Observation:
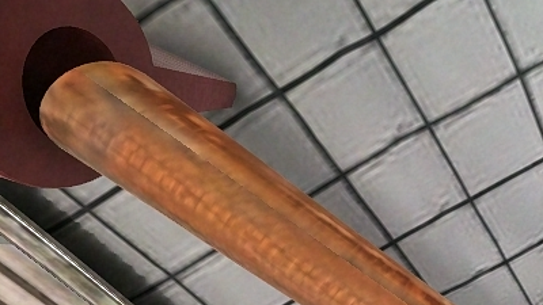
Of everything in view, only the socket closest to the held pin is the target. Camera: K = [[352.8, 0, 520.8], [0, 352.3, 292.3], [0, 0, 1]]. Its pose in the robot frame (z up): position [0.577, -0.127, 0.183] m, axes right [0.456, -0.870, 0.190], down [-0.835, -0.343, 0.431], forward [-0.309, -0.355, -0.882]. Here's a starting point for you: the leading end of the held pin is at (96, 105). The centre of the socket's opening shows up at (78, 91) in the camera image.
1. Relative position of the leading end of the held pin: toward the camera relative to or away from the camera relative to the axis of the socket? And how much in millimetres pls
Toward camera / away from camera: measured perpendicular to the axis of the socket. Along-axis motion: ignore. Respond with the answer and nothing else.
Toward, 3.8 mm

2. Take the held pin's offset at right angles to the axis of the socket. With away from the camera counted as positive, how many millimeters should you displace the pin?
3.8 mm

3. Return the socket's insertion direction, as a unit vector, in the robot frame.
[0.00, 1.00, 0.00]

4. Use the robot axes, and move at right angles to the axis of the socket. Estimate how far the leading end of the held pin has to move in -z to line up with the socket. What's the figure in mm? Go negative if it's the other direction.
4.1

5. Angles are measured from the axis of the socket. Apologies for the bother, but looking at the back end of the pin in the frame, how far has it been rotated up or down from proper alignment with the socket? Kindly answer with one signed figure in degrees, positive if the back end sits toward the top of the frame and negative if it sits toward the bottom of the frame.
-17°

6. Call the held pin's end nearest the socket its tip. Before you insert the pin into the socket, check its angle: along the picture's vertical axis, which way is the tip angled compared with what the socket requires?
Up
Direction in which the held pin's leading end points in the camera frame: [-0.74, -0.60, -0.31]
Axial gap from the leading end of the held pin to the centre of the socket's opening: 6.0 mm
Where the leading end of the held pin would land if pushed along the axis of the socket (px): (62, 91)
